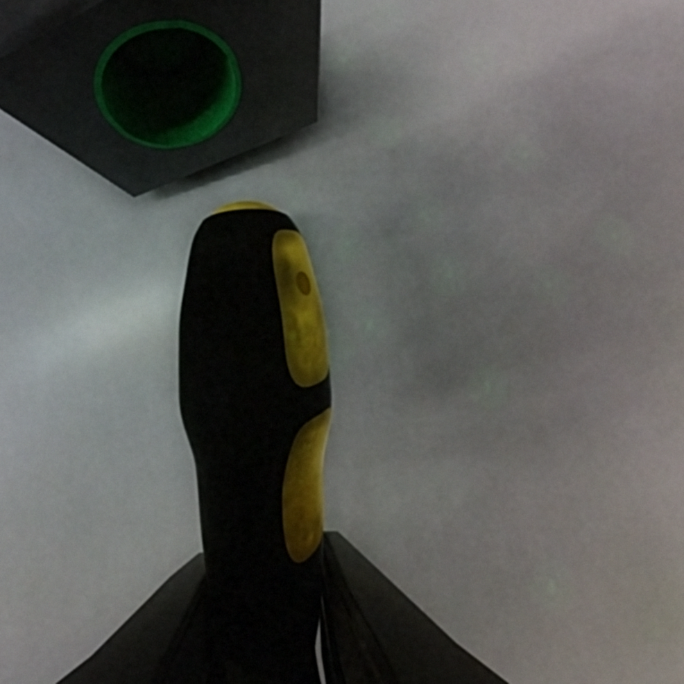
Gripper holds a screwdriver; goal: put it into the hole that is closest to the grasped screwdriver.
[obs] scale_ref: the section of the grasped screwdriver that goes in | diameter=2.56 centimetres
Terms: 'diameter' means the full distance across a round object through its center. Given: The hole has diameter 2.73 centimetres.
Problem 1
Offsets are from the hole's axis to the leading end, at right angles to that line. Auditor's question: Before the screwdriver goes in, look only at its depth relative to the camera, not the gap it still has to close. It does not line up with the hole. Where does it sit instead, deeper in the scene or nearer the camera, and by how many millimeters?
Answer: Deeper in the scene, 3.6 mm

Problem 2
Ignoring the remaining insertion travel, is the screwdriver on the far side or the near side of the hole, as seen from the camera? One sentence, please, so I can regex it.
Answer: It is on the far side.

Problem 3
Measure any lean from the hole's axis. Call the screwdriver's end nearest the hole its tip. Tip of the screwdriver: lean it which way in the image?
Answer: Left

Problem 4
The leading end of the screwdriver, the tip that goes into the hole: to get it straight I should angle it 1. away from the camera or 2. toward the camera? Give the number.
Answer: 1

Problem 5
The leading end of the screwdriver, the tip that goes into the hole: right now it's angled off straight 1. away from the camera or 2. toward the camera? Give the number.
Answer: 2

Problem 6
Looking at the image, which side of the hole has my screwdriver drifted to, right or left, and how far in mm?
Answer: Right, 8.0 mm
